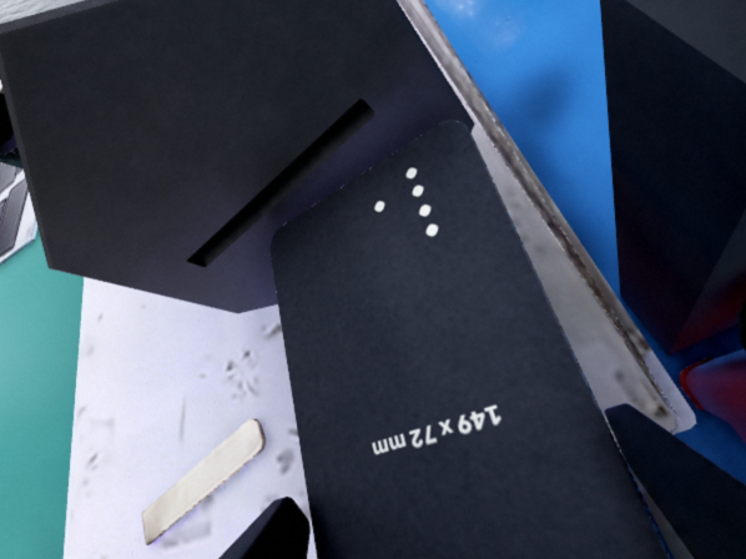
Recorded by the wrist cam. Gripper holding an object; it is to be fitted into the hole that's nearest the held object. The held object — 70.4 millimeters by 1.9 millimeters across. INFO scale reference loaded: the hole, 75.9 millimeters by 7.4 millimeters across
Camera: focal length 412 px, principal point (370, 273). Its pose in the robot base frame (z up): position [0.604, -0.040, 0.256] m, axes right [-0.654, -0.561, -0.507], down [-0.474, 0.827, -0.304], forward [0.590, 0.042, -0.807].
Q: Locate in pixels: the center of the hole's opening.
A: (273, 193)
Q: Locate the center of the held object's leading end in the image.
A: (353, 181)
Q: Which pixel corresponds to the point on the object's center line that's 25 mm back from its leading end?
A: (373, 253)
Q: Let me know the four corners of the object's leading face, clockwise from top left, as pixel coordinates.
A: (272, 231), (449, 115), (452, 119), (276, 232)
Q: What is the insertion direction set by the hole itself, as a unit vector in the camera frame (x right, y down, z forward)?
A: [-0.34, -0.79, 0.51]
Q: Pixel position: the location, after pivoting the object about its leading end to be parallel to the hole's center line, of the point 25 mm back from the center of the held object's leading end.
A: (383, 245)
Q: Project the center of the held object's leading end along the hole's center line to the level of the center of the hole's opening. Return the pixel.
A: (345, 165)
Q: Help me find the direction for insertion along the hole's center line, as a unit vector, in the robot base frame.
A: [0.90, -0.44, 0.00]
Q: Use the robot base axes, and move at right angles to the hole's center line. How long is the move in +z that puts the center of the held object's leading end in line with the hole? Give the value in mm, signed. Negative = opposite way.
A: 9.3
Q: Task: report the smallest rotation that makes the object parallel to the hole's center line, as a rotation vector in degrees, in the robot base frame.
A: [1, 2, 9]
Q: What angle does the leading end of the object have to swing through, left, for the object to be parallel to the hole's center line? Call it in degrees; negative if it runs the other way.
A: 7
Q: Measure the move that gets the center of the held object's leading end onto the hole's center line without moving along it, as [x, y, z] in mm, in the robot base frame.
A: [9.4, 19.3, 9.3]
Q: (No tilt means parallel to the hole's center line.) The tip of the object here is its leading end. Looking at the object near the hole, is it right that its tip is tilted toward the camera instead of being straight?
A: Yes
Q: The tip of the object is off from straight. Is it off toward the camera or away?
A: toward
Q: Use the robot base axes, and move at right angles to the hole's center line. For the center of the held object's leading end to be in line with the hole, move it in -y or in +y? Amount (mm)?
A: 19.3 mm +y
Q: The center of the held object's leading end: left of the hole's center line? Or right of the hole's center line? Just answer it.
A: Right
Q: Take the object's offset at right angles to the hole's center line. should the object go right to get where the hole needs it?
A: no
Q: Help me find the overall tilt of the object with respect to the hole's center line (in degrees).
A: 9
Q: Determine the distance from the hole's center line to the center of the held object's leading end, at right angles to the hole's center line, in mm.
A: 23.4
